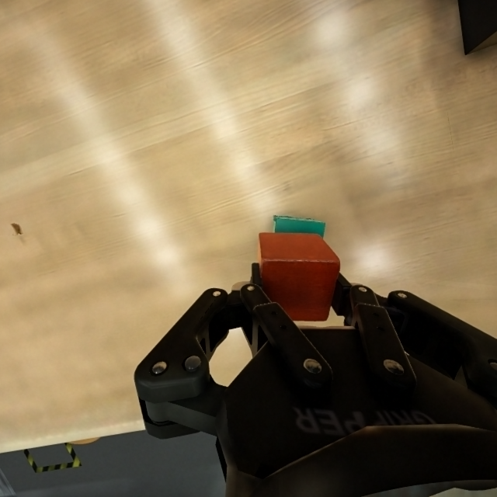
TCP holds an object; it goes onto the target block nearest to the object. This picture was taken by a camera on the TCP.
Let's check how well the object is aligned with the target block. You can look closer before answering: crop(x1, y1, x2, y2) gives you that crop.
crop(230, 190, 360, 320)
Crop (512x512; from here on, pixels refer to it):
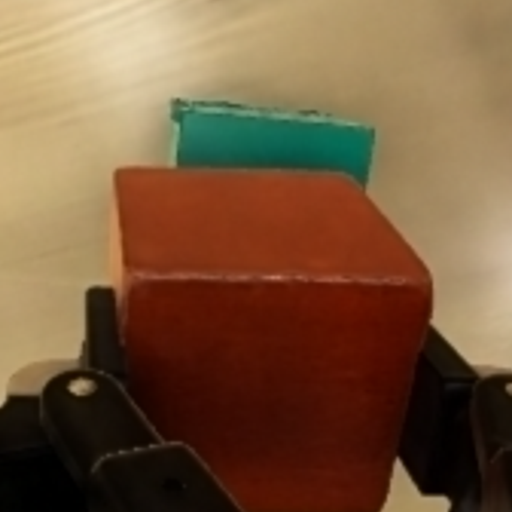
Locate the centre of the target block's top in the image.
(262, 213)
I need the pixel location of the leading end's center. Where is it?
(219, 271)
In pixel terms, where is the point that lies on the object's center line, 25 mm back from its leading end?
(239, 329)
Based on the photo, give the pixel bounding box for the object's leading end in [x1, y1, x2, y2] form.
[103, 164, 348, 366]
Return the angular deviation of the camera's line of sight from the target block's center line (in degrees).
12.5
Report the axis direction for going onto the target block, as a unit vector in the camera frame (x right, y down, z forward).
[0.08, -0.18, 0.98]
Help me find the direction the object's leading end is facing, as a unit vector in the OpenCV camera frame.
[0.00, -0.42, 0.91]
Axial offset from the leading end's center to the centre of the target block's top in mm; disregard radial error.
Hard to tell from nearly end-on: about 0 to 13 mm. A look from the side would settle it.
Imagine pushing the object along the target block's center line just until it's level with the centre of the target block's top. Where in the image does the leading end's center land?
(215, 263)
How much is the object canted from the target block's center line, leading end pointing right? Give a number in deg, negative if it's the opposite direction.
-4.2
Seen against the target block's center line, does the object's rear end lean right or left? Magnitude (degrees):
4.2° right
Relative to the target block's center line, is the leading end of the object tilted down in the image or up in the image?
Up
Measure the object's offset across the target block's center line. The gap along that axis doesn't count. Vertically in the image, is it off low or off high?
Low
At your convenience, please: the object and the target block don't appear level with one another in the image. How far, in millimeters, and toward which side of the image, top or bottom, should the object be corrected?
Toward the top, 12 mm
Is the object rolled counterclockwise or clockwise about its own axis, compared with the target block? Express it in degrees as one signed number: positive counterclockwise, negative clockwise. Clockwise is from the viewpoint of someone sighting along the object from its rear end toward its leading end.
3.5
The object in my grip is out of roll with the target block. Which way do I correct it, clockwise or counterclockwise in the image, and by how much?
Clockwise, by 3.5°.
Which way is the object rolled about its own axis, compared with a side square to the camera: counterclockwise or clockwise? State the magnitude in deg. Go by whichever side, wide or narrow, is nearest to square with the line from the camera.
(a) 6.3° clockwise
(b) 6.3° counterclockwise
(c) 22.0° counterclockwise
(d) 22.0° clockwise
d
